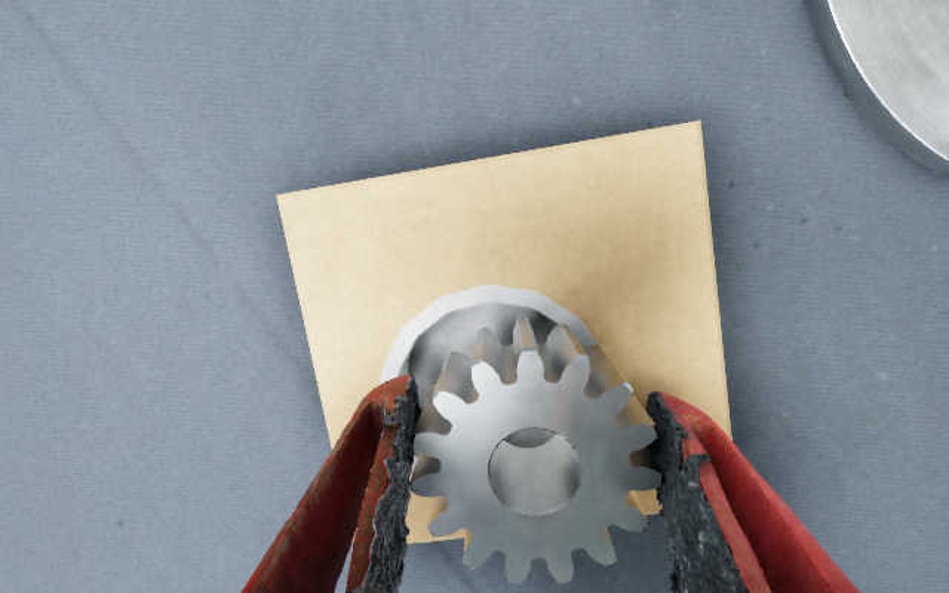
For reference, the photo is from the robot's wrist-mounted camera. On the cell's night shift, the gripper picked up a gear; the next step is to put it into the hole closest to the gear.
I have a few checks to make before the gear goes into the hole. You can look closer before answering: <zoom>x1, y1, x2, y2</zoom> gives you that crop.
<zoom>340, 153, 780, 593</zoom>
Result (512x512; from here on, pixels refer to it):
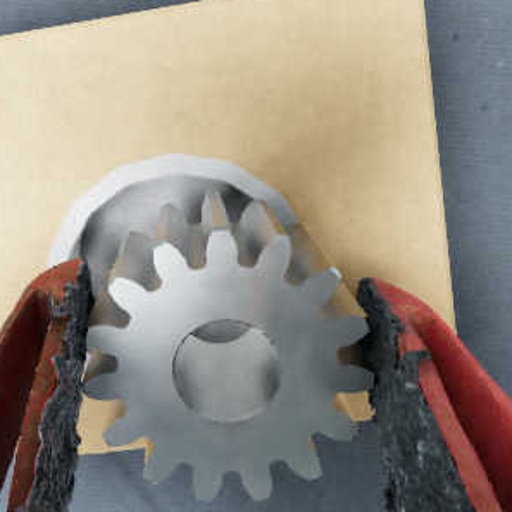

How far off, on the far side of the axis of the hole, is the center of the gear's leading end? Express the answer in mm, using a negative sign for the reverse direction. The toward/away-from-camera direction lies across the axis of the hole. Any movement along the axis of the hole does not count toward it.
2

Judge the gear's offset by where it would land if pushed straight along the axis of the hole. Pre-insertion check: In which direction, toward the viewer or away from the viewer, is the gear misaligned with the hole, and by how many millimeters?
Away from the viewer, 2 mm

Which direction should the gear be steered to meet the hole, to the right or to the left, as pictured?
It should be steered to the left.

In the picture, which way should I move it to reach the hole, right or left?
left

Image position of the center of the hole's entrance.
(180, 289)

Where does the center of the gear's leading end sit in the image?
(217, 304)

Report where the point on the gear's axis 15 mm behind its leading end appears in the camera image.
(222, 340)

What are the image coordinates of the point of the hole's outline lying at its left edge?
(64, 295)

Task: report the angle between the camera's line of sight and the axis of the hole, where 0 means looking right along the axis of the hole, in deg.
20

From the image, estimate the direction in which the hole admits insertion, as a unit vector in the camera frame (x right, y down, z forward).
[0.05, -0.15, 0.99]

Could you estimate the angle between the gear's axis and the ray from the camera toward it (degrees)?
22

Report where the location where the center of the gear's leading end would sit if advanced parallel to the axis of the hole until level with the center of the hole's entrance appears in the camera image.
(217, 299)
